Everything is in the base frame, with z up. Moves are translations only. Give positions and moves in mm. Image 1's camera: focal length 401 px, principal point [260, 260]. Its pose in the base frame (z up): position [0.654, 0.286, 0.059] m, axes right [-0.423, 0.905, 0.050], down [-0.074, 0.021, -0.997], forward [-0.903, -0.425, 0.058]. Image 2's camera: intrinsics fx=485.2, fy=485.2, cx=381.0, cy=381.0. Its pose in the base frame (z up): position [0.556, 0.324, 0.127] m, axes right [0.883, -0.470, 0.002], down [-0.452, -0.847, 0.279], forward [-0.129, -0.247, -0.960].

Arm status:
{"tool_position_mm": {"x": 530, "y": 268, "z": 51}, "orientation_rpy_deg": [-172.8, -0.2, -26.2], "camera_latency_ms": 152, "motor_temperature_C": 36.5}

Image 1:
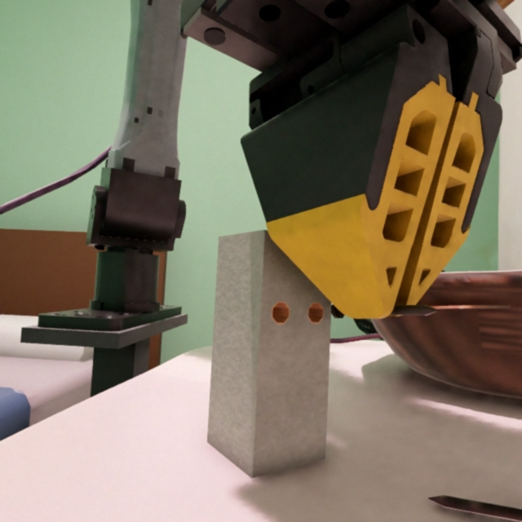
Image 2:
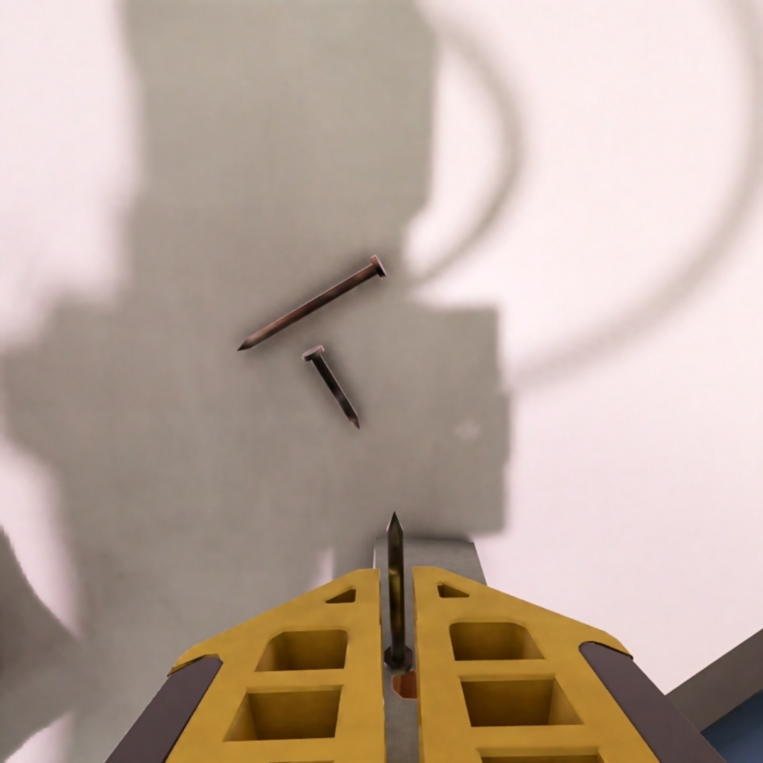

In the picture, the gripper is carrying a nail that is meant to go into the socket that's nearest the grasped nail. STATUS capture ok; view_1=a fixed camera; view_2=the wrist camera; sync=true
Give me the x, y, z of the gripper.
{"x": 530, "y": 268, "z": 51}
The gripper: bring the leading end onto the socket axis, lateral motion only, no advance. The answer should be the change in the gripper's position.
{"x": 2, "y": -1, "z": -2}
